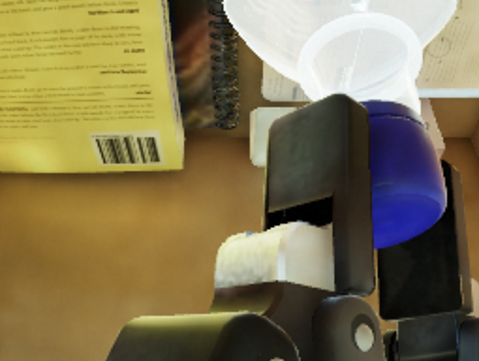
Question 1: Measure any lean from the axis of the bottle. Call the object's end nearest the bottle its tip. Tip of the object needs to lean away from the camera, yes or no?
Yes

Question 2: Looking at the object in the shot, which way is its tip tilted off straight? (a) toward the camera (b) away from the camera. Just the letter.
a

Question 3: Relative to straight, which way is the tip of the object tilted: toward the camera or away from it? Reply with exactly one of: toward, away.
toward

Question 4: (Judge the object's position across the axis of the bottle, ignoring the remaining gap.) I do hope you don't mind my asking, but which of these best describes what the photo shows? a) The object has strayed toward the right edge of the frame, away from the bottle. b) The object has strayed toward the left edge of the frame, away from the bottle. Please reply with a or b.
b
